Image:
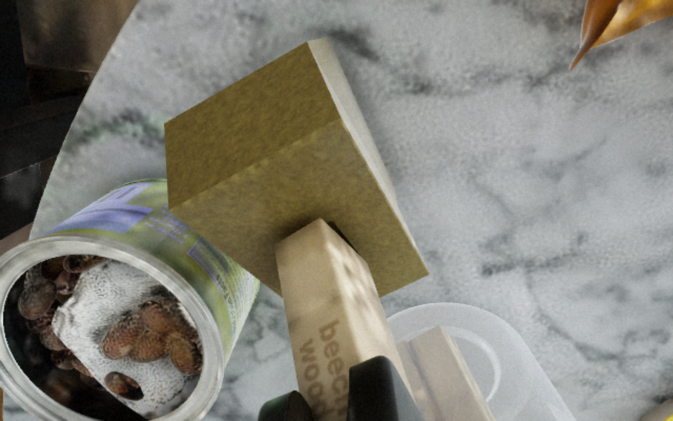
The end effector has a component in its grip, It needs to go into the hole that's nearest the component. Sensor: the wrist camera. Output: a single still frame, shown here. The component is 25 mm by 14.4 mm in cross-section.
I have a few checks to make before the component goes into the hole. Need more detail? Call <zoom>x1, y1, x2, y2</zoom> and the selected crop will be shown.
<zoom>140, 90, 460, 410</zoom>
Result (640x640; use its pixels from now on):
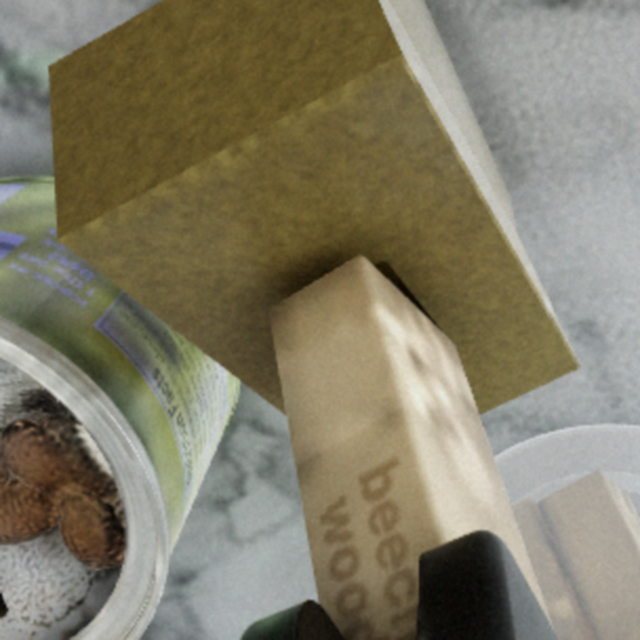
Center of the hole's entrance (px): (369,335)
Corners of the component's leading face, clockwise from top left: (265,307), (360,250), (455,342), (370,390)
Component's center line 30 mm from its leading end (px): (420,533)
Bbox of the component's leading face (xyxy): [265, 250, 455, 390]
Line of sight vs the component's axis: 51.1 degrees
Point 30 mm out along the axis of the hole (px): (432,536)
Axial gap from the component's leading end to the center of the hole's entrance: 3.0 mm
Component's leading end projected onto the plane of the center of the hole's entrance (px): (360,308)
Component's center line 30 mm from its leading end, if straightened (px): (432,539)
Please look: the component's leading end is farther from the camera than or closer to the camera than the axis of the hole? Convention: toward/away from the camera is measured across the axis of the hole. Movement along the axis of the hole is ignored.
Closer
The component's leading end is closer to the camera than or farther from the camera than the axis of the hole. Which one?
Closer
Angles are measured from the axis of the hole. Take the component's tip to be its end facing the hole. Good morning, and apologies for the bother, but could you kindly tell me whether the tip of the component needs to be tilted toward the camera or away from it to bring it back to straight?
Toward
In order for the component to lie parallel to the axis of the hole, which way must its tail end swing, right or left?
Right
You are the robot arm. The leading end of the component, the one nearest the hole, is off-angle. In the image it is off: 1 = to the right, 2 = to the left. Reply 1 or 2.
1
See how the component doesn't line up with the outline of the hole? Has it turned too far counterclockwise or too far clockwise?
counterclockwise
